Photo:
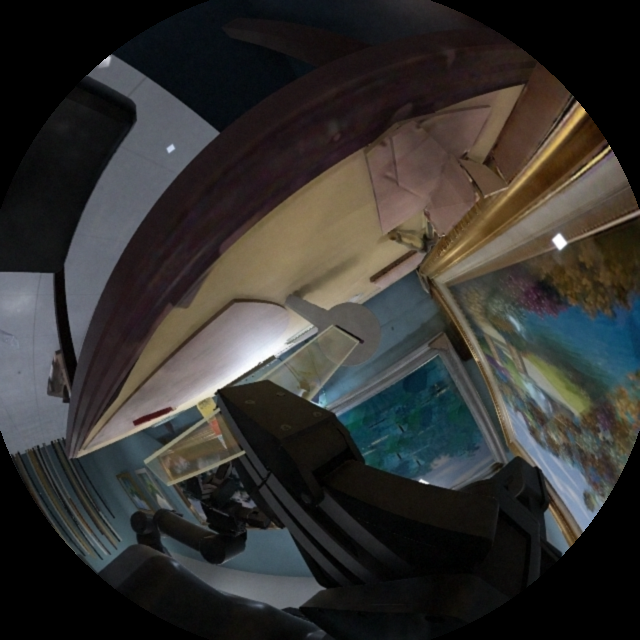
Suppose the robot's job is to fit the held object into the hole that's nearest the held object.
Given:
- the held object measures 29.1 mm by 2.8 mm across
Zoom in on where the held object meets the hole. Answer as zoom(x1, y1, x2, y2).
zoom(300, 270, 420, 390)
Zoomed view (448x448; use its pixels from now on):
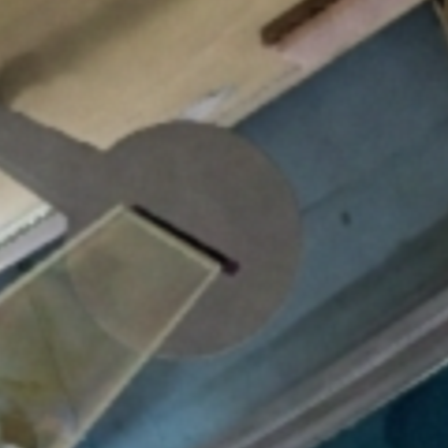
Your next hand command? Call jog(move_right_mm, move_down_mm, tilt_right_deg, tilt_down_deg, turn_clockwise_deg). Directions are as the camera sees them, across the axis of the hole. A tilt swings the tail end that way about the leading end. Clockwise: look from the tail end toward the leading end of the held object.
jog(2.2, 1.7, 13, -14, -1)
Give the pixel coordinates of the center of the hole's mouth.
(183, 240)
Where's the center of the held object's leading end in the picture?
(171, 237)
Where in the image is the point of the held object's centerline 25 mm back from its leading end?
(140, 268)
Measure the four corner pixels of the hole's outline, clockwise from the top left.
(141, 208), (232, 261), (226, 272), (134, 220)
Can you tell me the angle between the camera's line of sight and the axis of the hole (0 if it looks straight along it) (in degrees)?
2.2
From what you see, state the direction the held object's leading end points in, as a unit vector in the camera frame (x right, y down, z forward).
[0.37, -0.21, 0.91]
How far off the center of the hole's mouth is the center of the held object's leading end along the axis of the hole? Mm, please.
Can't tell exactly from nearly end-on: probably 21 to 47 mm. A side view would help.
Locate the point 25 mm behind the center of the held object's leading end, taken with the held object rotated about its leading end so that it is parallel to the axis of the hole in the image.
(166, 240)
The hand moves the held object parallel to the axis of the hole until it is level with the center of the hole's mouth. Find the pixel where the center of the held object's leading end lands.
(176, 234)
